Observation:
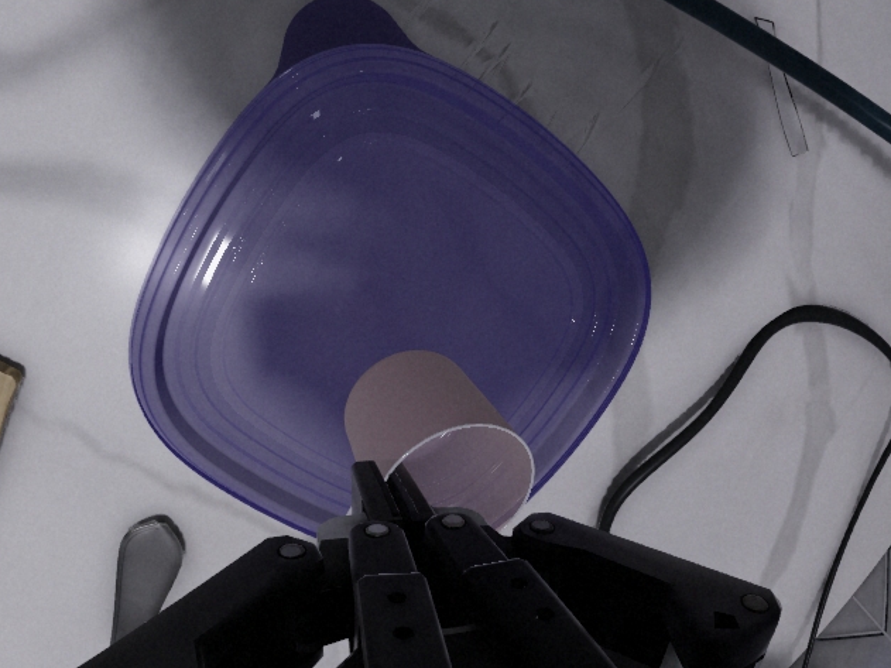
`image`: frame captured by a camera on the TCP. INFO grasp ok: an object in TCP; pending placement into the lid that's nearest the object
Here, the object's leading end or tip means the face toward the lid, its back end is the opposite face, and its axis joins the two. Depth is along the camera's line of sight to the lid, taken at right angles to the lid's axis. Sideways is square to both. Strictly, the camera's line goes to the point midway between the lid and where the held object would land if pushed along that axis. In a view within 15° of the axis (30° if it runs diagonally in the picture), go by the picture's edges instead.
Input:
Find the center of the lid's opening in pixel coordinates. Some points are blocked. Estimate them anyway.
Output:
(411, 342)
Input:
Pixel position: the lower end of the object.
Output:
(406, 405)
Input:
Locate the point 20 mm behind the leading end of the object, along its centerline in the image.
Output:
(425, 439)
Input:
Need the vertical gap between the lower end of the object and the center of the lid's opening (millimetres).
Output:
4.3
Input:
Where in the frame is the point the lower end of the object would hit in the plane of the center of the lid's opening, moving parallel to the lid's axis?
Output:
(403, 400)
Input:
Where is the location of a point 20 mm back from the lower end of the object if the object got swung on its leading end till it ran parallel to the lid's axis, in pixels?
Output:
(419, 432)
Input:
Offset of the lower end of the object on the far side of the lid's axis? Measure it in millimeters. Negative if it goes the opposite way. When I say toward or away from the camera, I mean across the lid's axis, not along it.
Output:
17.1
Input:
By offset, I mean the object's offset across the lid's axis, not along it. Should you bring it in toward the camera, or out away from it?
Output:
In toward the camera
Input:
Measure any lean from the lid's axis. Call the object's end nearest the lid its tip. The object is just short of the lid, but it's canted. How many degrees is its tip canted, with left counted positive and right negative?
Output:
+2°
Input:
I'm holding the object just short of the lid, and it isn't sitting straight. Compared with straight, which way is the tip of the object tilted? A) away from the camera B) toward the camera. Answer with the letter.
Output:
B
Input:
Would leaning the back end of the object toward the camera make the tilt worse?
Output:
No
